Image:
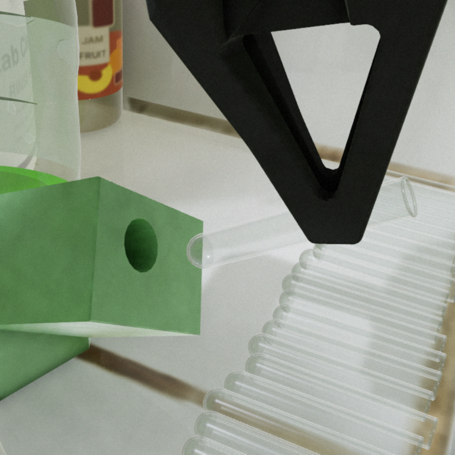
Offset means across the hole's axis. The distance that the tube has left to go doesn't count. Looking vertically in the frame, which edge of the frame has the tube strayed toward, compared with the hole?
The bottom edge
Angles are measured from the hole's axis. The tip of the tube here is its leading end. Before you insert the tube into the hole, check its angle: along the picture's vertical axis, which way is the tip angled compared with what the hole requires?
Down
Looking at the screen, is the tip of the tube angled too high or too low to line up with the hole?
Too low
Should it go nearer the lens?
Yes
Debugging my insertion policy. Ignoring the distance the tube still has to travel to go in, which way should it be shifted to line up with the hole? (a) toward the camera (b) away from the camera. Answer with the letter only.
a
